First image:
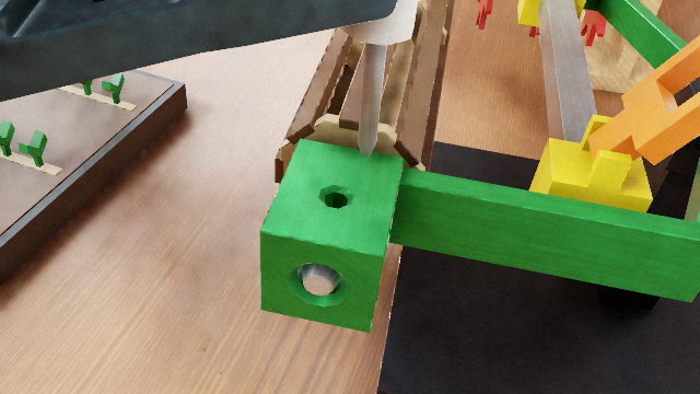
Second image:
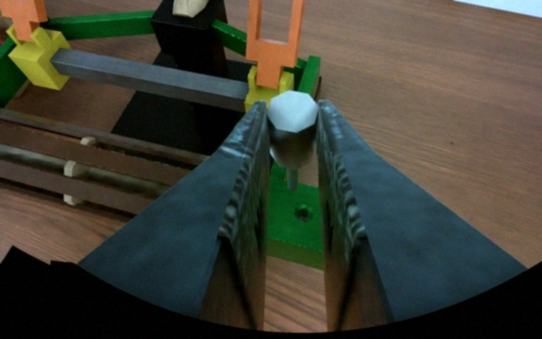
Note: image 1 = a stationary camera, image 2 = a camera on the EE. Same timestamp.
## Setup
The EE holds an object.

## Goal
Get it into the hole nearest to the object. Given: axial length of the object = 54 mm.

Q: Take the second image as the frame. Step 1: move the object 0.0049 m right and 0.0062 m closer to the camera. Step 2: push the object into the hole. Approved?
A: Yes. It's already straight, so go ahead.
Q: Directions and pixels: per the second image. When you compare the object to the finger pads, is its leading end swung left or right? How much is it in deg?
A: Left, 1°
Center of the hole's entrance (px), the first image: (336, 196)
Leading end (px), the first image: (365, 156)
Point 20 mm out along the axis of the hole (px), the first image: (342, 127)
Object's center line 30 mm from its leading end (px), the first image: (376, 37)
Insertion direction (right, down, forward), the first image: [-0.09, 0.74, 0.66]
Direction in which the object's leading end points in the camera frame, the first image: [-0.06, 0.75, 0.65]
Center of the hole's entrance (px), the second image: (303, 213)
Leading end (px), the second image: (293, 190)
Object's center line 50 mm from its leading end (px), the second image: (292, 118)
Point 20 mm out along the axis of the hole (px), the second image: (305, 193)
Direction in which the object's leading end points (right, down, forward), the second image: [0.06, 0.47, 0.88]
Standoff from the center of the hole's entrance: 0.0089 m
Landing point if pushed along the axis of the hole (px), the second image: (293, 199)
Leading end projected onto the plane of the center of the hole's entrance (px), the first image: (361, 184)
